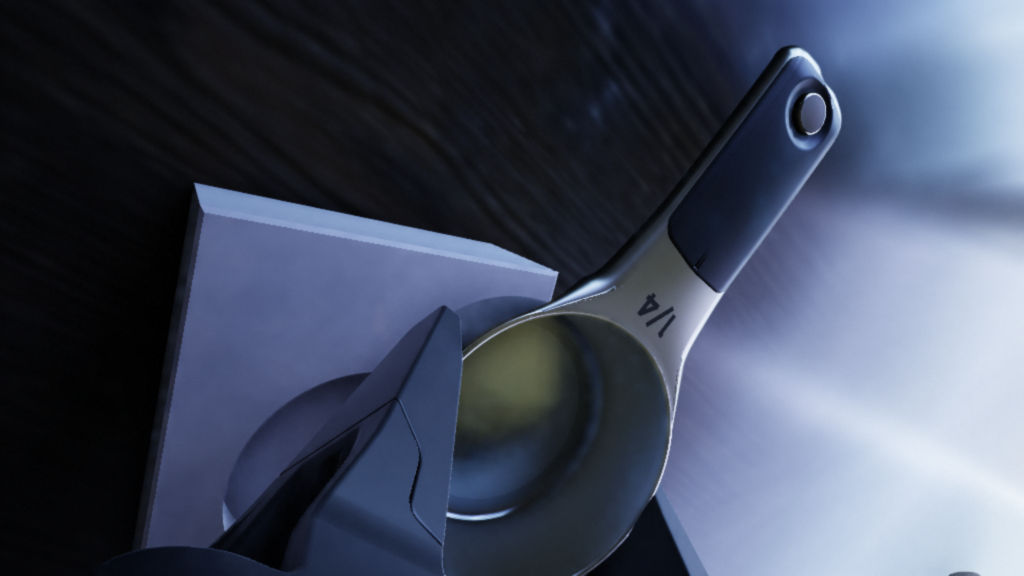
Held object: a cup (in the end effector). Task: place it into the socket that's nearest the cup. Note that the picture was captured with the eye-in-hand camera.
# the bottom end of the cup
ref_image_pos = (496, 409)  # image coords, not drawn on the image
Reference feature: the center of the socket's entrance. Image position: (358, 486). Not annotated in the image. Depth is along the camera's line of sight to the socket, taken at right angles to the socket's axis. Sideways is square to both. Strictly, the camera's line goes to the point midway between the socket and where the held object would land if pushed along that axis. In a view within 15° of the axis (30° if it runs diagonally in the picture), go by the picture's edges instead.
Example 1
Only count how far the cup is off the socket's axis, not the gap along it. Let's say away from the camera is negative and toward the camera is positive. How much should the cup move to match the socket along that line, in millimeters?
-2.9 mm
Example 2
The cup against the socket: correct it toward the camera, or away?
away
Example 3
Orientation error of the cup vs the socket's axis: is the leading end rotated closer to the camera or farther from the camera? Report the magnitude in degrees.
Farther, 6 degrees
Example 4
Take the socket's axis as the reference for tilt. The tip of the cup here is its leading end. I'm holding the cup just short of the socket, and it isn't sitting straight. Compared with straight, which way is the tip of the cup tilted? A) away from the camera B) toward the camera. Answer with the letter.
A
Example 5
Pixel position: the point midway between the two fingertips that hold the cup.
(529, 396)
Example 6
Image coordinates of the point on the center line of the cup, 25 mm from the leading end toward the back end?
(549, 458)
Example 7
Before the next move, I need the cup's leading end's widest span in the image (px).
238 px
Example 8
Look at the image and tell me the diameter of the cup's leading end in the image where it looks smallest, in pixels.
197 px
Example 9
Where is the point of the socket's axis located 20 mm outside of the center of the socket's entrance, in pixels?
(384, 538)
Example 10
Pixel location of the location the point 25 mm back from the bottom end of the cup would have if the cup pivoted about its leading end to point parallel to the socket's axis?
(556, 465)
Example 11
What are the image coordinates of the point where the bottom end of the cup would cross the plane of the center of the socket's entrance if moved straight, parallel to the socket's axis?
(470, 385)
